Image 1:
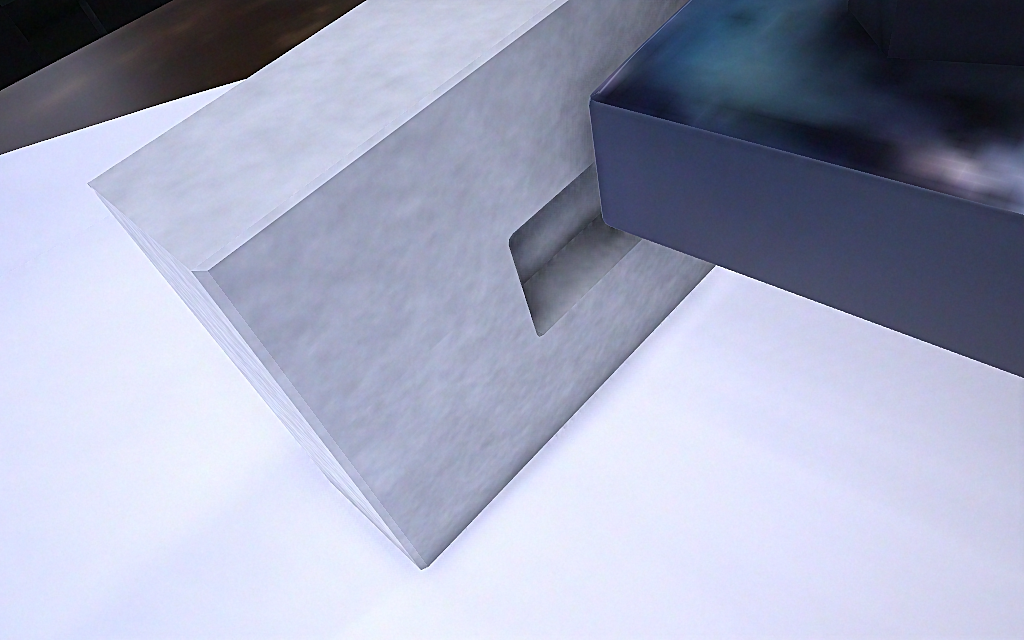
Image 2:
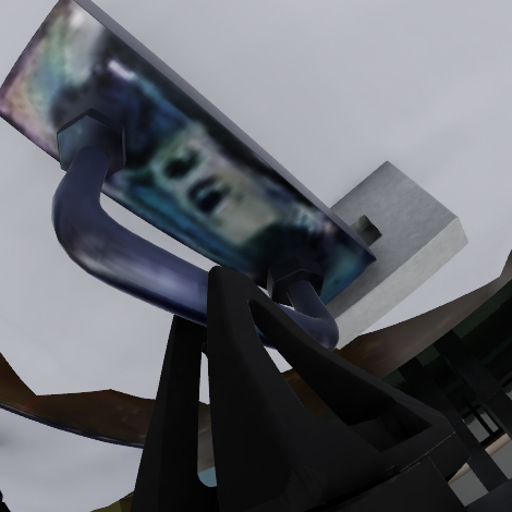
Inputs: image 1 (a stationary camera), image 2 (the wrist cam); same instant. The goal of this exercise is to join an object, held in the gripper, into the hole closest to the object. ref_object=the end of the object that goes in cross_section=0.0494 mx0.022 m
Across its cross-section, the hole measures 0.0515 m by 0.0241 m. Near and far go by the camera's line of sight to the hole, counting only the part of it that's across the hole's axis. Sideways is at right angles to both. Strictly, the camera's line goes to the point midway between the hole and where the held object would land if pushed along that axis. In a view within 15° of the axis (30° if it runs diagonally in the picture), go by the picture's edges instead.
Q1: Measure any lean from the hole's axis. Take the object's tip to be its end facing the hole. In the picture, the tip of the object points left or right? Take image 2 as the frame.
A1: right
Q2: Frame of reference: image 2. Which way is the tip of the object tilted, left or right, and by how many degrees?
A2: Right, 7 degrees
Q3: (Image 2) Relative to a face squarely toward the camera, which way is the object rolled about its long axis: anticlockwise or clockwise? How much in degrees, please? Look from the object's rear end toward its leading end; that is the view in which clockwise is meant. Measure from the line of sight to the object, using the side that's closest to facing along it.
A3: Clockwise, 21°
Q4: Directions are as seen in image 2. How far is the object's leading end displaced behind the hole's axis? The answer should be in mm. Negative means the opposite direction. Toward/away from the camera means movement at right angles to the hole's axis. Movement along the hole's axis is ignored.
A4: -18.2
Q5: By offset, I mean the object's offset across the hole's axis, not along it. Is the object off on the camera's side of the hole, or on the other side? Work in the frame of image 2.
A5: the camera's side
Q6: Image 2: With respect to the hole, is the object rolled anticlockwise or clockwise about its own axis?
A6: Clockwise
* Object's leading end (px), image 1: (676, 76)
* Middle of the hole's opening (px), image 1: (624, 199)
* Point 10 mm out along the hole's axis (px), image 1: (671, 219)
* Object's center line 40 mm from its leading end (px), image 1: (958, 134)
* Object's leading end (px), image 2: (339, 275)
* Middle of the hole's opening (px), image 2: (342, 250)
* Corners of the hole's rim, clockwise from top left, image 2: (304, 263), (364, 214), (382, 234), (318, 287)
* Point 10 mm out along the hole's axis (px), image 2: (334, 242)
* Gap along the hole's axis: 5.3 mm
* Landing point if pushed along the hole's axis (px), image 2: (343, 279)
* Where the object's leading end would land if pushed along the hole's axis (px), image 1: (648, 68)
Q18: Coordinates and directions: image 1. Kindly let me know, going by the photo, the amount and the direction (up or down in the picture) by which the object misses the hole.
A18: Up, 20.8 mm
